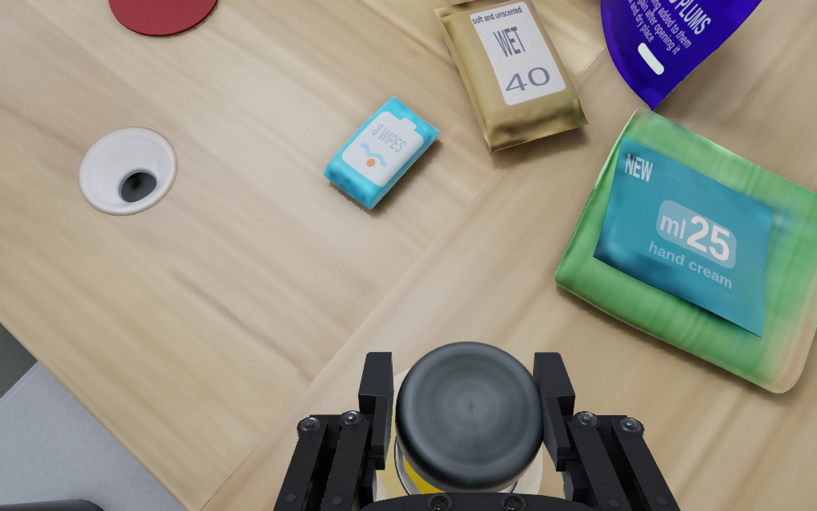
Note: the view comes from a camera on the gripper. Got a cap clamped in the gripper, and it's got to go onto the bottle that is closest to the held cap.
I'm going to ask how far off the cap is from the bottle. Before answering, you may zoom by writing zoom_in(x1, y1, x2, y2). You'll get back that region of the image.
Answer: zoom_in(350, 271, 590, 511)
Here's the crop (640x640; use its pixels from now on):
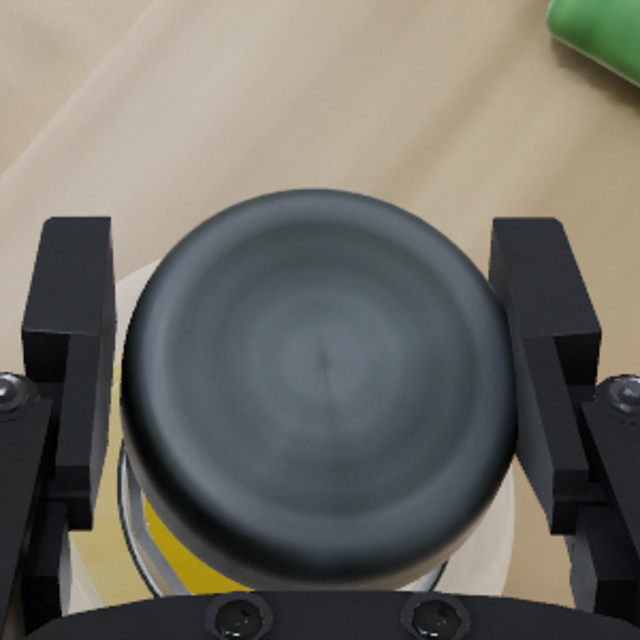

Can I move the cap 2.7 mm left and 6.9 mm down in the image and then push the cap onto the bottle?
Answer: Not yet. Swing the cap's tail end 14° down in the image, pivoting on its leading end. Then make that move, and slide it straight on.
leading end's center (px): (314, 401)
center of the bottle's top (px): (280, 473)
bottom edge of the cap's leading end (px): (325, 605)
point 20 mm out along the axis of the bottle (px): (295, 467)
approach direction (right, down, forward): [-0.01, 0.32, 0.95]
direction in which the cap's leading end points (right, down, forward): [0.00, 0.53, 0.84]

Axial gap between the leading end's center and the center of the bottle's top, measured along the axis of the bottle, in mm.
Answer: Can't tell exactly from nearly end-on: roughly 9 to 30 mm. A side view would help.
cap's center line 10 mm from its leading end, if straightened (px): (324, 394)
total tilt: 14°
